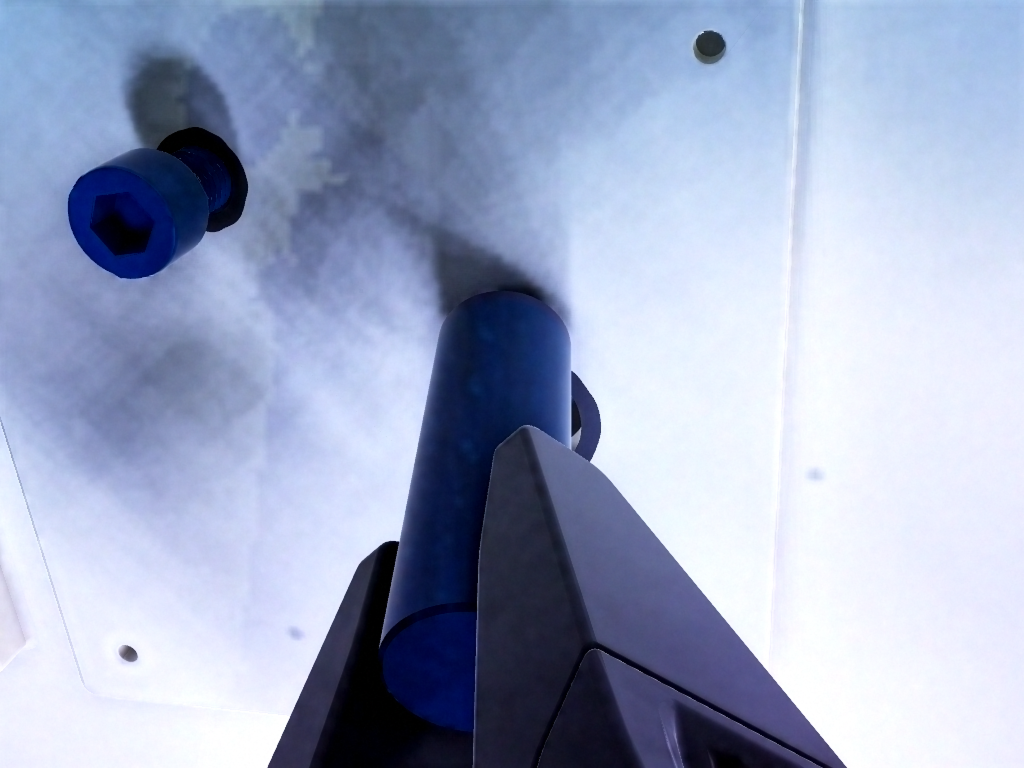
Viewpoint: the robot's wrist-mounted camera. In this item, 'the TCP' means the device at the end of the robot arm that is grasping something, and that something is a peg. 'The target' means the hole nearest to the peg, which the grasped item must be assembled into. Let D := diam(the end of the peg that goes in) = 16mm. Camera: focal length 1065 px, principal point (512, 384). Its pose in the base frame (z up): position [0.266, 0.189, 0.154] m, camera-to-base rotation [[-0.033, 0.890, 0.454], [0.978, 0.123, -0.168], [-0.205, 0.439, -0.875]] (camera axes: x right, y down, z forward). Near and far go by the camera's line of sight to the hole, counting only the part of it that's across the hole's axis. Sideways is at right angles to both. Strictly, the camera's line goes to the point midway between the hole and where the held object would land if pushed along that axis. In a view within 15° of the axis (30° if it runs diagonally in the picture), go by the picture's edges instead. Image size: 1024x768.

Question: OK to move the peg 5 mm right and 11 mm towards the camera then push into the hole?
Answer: Not yet. That move goes the wrong way. Tilt the peg's back end 11 degrees left and 5 degrees towards the camera, pivoting on its leading end. Shift the peg 5 mm right and 11 mm away from the camera. Then slide it straight in.

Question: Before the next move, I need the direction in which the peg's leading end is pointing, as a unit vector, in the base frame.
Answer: [-0.15, -0.16, -0.98]

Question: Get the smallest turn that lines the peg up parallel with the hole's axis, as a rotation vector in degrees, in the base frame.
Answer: [9, -8, 0]

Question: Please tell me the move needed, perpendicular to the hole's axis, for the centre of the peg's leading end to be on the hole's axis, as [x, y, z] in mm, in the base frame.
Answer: [12.2, 1.0, 0.0]

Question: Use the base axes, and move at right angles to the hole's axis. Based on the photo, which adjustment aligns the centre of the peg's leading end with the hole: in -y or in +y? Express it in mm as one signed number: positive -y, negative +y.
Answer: -1

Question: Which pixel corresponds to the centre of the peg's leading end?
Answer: (504, 346)

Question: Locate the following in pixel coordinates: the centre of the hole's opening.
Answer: (515, 422)

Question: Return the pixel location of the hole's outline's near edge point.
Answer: (541, 368)

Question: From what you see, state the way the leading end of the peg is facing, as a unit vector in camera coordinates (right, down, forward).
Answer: [0.05, -0.58, 0.81]

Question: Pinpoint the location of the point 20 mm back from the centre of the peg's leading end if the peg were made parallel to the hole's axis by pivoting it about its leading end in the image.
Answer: (463, 425)

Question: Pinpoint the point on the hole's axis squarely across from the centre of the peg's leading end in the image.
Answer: (509, 435)

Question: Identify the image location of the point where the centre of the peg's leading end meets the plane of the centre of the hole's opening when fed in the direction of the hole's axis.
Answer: (510, 334)
